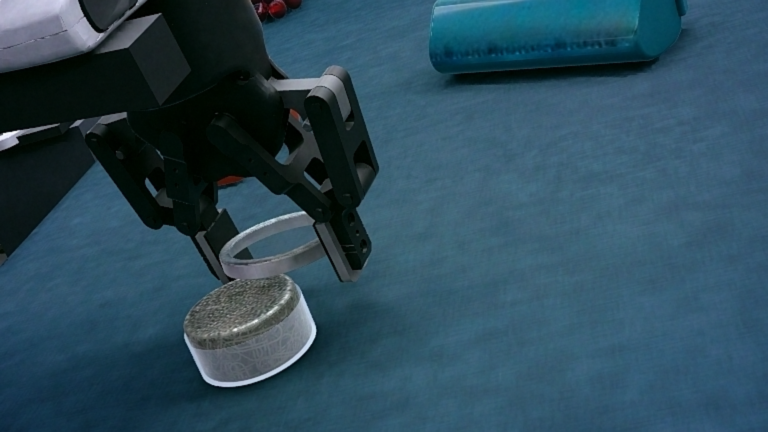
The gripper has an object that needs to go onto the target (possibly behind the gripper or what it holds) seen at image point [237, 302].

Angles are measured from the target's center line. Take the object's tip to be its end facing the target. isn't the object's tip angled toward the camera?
yes
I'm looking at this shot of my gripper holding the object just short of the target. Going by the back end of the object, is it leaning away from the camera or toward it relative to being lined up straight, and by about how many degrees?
Away from the camera, 4°
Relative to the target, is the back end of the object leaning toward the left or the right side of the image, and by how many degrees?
Toward the right side, 4 degrees
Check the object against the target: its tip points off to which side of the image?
Left
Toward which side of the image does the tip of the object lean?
Left
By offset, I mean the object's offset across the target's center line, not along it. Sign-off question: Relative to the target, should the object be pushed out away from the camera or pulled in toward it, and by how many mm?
In toward the camera, 20.3 mm
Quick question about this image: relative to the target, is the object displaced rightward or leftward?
It's displaced rightward.
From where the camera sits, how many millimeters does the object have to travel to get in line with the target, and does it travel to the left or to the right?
30.5 mm, to the left
